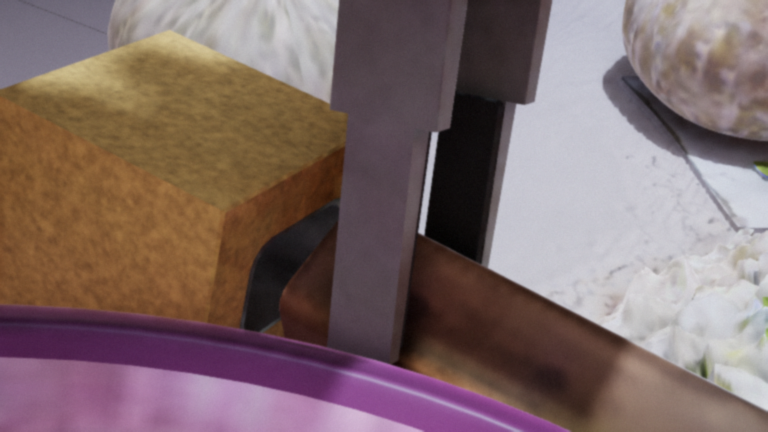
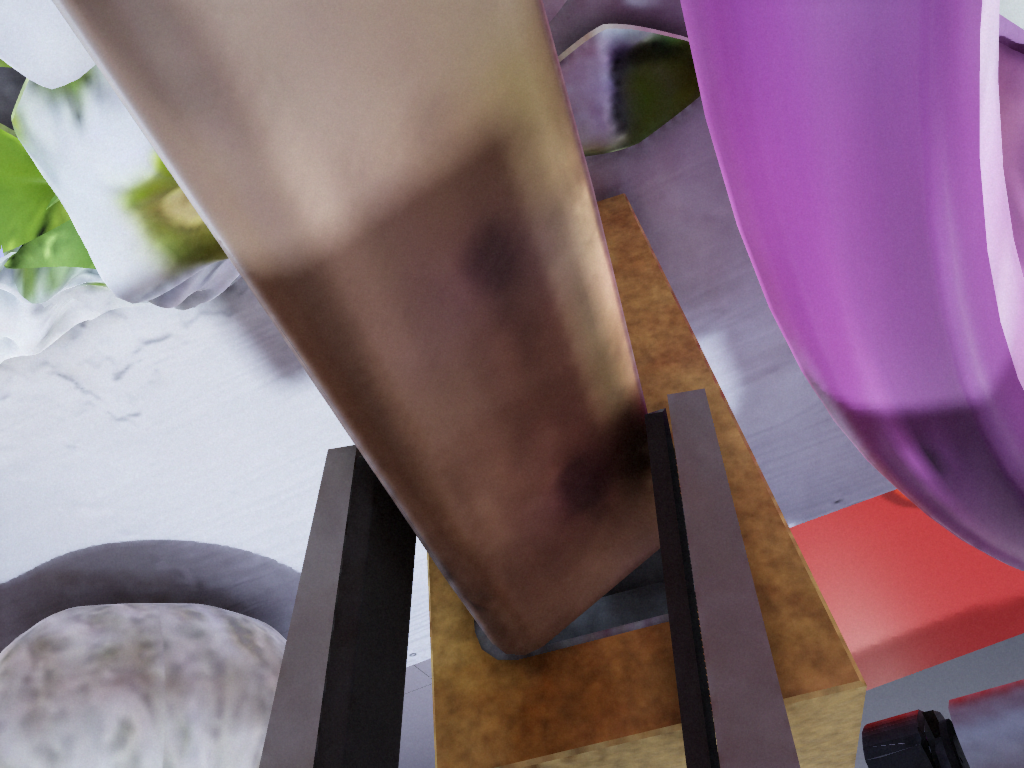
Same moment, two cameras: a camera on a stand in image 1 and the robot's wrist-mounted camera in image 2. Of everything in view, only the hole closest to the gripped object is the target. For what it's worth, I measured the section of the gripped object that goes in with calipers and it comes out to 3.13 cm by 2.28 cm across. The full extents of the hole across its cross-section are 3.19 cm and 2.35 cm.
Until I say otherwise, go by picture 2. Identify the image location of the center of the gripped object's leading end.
(557, 548)
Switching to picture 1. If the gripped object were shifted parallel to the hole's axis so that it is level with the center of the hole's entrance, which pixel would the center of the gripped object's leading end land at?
(300, 263)
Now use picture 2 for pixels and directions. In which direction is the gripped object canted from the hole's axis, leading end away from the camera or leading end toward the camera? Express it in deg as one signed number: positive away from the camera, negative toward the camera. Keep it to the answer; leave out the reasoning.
-0.9
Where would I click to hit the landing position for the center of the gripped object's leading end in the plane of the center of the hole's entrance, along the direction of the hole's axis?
(564, 566)
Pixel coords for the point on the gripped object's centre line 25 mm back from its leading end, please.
(506, 440)
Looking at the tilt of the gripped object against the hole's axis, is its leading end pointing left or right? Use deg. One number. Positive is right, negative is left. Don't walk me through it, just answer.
+0.5
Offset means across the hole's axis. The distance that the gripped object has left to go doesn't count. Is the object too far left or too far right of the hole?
left
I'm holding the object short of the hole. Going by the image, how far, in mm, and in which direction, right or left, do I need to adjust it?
2.5 mm, right
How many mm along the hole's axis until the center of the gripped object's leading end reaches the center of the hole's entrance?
5.1 mm
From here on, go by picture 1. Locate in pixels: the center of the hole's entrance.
(293, 269)
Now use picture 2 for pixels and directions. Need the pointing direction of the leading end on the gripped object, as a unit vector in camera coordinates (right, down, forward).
[0.29, 0.69, 0.67]
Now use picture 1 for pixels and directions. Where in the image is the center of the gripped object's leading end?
(319, 273)
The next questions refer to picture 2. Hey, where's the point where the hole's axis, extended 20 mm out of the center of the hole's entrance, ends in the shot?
(548, 482)
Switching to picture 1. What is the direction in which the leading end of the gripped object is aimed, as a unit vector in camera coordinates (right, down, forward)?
[-0.84, -0.42, 0.34]
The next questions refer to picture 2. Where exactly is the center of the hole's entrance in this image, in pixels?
(580, 559)
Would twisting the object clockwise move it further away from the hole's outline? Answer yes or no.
No
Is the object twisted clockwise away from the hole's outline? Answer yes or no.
No
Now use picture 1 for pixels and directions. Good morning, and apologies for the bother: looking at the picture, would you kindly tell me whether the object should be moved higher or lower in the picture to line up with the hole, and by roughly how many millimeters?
Lower, by 1.8 mm
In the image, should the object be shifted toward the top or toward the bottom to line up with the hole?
Toward the bottom
